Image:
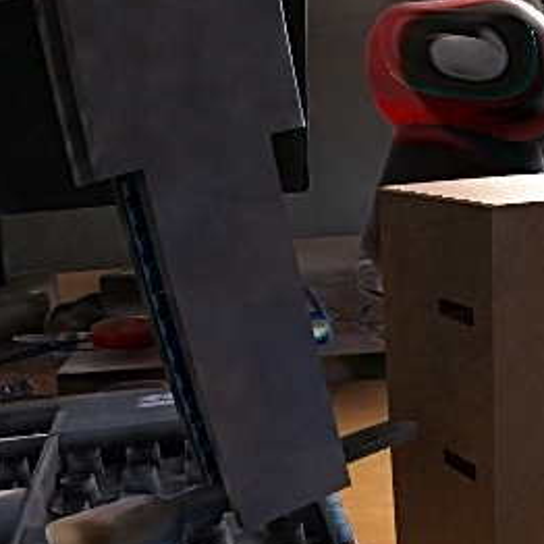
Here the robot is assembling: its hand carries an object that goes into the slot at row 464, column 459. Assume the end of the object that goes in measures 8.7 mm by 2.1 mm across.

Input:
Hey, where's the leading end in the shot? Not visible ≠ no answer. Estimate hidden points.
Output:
(411, 424)

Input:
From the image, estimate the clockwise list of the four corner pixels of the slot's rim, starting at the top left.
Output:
(443, 447), (476, 466), (476, 482), (443, 462)

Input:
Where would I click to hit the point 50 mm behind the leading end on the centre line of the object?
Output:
(114, 534)

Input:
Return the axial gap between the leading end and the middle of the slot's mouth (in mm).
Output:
4.0 mm

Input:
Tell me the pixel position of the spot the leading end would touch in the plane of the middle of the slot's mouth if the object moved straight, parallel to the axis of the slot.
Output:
(432, 419)

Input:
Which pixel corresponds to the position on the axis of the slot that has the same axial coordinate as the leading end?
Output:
(438, 470)

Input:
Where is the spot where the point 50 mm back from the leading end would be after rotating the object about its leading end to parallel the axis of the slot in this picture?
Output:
(104, 501)

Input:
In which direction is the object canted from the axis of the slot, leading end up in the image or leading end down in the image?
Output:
up

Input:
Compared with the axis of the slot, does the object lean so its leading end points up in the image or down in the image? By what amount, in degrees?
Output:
up, 6°

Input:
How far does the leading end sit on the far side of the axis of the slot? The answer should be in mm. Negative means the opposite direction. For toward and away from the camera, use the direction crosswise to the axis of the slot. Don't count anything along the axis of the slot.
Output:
4.7

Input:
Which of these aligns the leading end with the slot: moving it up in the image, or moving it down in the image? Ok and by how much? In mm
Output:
down, 8.0 mm

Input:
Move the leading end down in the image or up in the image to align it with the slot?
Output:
down

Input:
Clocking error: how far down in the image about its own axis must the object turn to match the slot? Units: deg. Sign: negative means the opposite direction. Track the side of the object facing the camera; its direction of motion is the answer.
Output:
5

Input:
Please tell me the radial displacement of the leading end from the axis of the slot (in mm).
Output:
9.3 mm
